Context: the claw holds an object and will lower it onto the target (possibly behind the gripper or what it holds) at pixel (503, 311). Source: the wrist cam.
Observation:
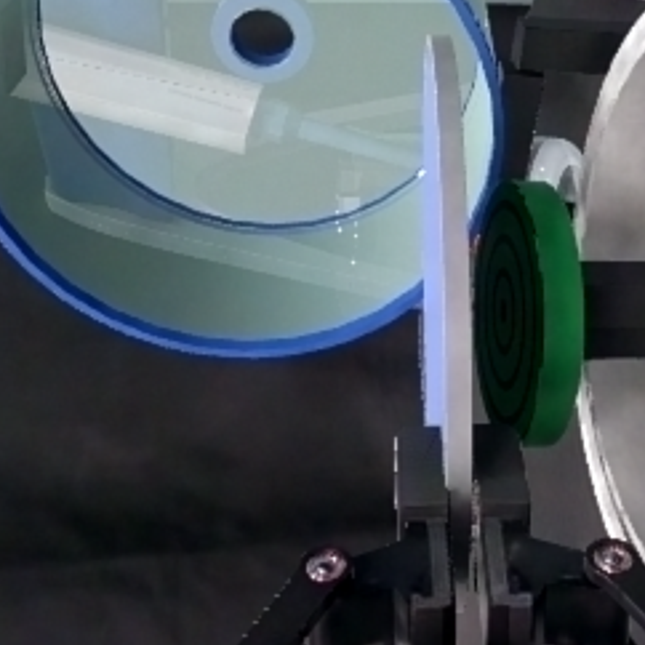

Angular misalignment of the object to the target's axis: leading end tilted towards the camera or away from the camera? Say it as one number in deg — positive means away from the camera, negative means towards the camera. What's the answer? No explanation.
-9
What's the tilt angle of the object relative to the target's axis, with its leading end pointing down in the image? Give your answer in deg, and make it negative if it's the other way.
-1
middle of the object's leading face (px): (451, 311)
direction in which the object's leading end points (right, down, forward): [1.00, -0.01, 0.02]
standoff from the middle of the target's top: 11.8 mm
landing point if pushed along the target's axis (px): (508, 311)
